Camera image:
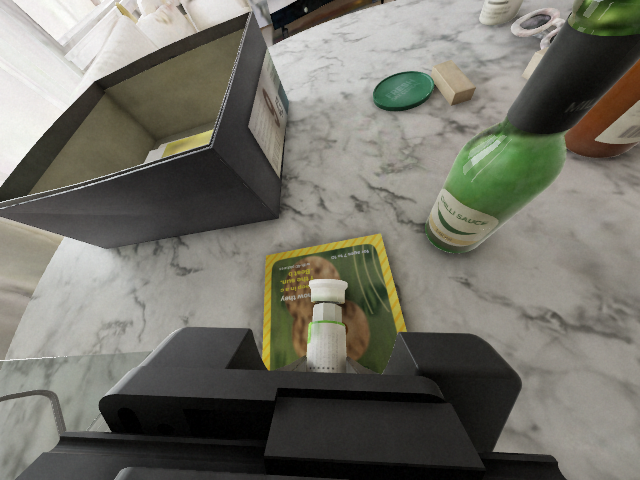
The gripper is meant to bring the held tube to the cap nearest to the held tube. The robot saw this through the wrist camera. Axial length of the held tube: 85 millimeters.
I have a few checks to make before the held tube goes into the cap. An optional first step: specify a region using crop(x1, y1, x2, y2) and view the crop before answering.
crop(260, 260, 380, 380)
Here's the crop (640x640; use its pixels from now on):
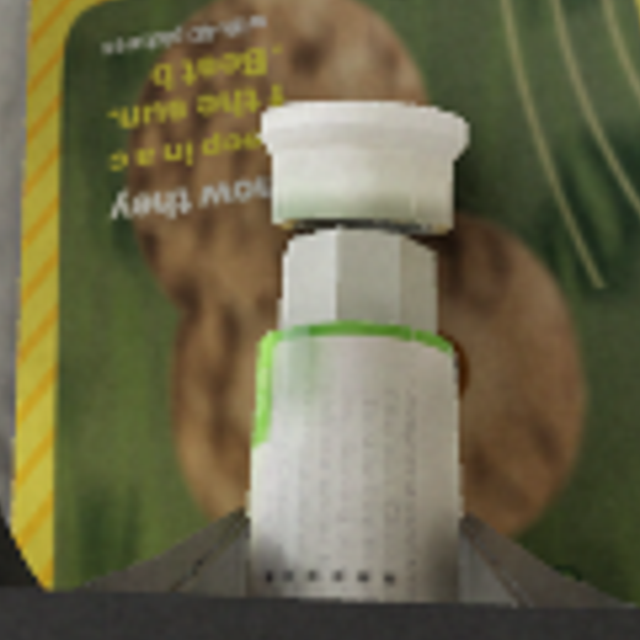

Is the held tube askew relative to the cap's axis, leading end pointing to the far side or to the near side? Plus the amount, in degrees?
far side, 16°

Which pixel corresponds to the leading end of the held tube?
(358, 255)

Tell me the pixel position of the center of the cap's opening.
(360, 226)

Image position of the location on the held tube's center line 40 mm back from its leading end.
(353, 559)

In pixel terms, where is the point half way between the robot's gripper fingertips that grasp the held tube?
(346, 540)

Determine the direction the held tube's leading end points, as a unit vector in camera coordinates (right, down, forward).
[0.04, -0.78, 0.62]

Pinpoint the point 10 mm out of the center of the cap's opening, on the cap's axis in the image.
(358, 293)

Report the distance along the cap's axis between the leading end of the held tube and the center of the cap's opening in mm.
4.6 mm

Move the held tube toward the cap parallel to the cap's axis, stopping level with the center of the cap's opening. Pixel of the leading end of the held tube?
(358, 224)
